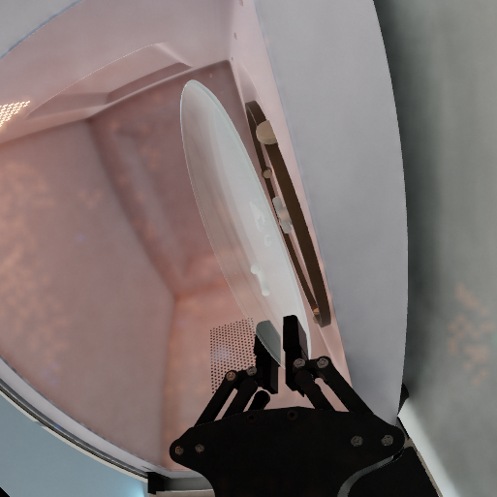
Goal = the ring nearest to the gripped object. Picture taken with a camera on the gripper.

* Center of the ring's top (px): [280, 216]
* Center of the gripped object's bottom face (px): [265, 220]
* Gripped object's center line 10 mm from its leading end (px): [254, 225]
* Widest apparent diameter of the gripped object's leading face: 273 px
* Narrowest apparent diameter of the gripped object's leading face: 35 px
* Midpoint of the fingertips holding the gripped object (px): [281, 321]
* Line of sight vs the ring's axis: 87.4°
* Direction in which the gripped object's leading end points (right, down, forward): [0.93, -0.36, 0.01]
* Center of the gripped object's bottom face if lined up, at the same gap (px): [265, 221]
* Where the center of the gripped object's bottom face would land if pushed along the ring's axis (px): [279, 216]
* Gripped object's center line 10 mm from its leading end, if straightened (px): [254, 224]

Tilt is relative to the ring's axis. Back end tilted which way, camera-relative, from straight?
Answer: Away from the camera.

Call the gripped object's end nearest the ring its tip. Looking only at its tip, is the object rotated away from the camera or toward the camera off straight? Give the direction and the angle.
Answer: Toward the camera, 5.5°

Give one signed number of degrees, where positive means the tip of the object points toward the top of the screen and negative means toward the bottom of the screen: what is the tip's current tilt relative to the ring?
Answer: 2.2

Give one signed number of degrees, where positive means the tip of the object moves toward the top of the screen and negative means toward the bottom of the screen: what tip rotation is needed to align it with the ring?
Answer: -2.2

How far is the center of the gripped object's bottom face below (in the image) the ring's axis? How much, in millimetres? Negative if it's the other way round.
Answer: -0.2
